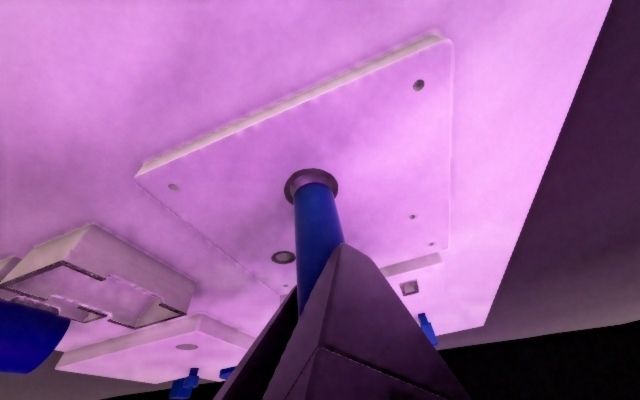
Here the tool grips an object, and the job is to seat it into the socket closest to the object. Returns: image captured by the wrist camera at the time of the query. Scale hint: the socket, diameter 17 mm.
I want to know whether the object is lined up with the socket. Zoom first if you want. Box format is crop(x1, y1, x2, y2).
crop(260, 150, 410, 300)
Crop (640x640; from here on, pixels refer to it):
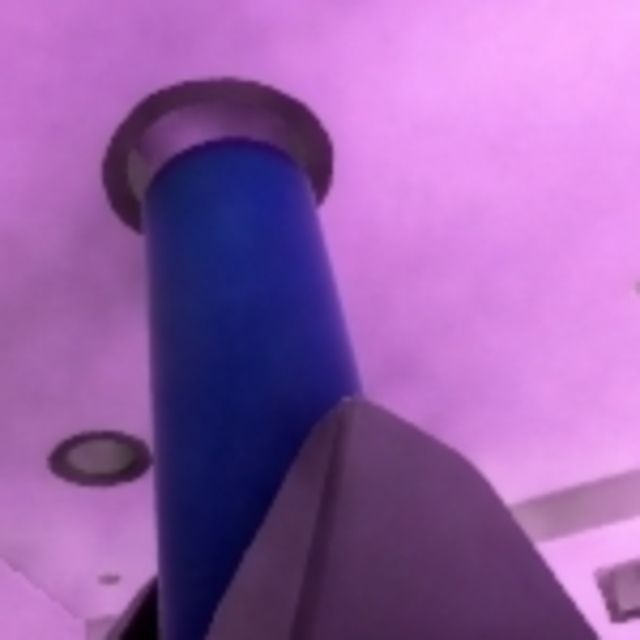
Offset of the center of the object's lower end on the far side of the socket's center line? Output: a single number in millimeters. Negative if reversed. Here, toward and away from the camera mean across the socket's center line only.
2
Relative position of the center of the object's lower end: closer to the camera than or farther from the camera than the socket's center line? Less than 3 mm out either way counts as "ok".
ok
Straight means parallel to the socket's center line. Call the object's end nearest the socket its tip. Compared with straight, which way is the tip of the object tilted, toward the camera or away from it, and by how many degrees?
Away from the camera, 4°
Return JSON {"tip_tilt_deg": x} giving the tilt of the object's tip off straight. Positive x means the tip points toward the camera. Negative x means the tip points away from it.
{"tip_tilt_deg": -4}
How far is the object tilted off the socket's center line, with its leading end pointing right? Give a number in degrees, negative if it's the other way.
-1
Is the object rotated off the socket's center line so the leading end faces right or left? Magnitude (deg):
left, 1°
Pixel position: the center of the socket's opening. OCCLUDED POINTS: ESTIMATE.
(218, 173)
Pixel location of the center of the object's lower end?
(227, 205)
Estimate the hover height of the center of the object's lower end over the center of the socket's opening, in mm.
2 mm
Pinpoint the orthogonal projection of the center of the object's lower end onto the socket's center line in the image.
(219, 191)
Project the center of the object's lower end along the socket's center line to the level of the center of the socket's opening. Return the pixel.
(225, 187)
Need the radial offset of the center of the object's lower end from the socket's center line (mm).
2 mm
